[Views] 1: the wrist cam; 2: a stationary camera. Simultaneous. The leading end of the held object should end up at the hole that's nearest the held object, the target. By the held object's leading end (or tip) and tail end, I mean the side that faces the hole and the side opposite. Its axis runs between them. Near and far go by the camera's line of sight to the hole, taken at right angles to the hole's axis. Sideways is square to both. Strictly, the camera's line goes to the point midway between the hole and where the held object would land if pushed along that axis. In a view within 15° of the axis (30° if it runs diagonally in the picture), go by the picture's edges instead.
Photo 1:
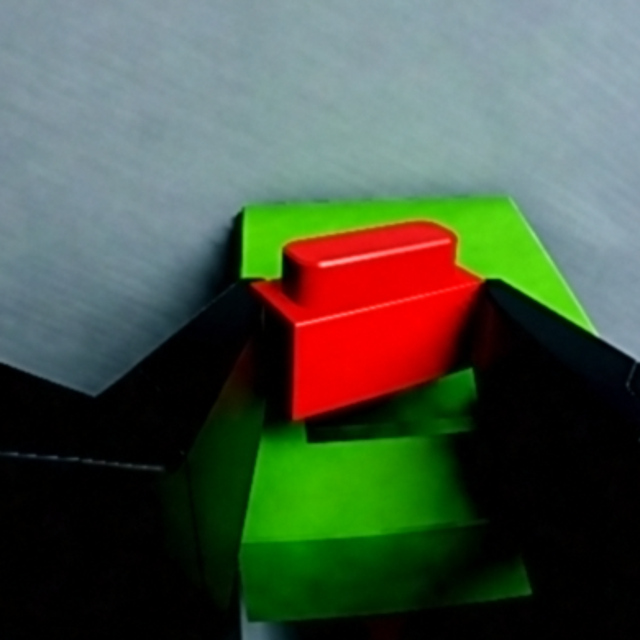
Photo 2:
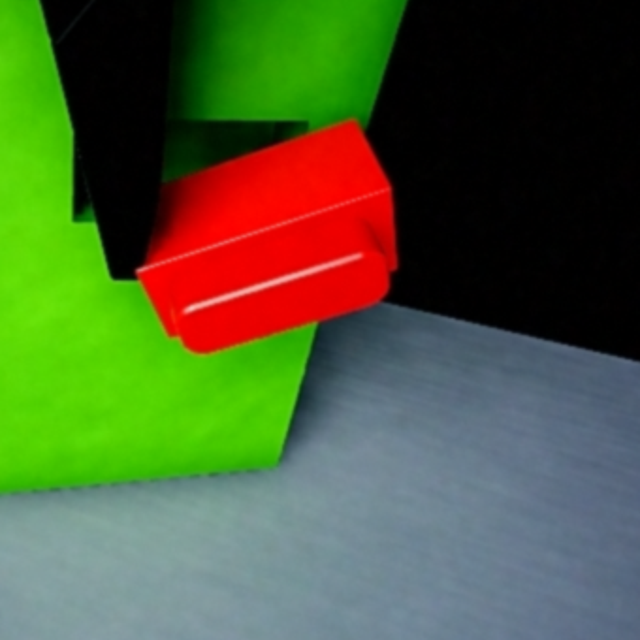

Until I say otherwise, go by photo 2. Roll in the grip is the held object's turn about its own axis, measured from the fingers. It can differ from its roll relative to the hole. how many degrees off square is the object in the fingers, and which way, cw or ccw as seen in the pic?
28° ccw
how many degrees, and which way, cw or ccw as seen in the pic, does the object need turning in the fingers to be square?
28° cw
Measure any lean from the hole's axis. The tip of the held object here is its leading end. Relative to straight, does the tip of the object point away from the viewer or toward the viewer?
toward
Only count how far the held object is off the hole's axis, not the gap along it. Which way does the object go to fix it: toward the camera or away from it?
Toward the camera, 4.8 mm.
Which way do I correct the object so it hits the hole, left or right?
left
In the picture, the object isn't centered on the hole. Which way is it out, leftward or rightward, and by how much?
Rightward, 5.9 mm
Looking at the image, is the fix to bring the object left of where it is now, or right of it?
The fix is to bring it left.
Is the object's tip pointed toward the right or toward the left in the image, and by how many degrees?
Toward the right, 7°
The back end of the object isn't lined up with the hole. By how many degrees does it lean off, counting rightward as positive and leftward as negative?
-7°
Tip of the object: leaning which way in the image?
Right
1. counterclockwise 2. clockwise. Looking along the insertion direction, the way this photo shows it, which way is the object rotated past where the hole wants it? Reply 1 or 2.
1
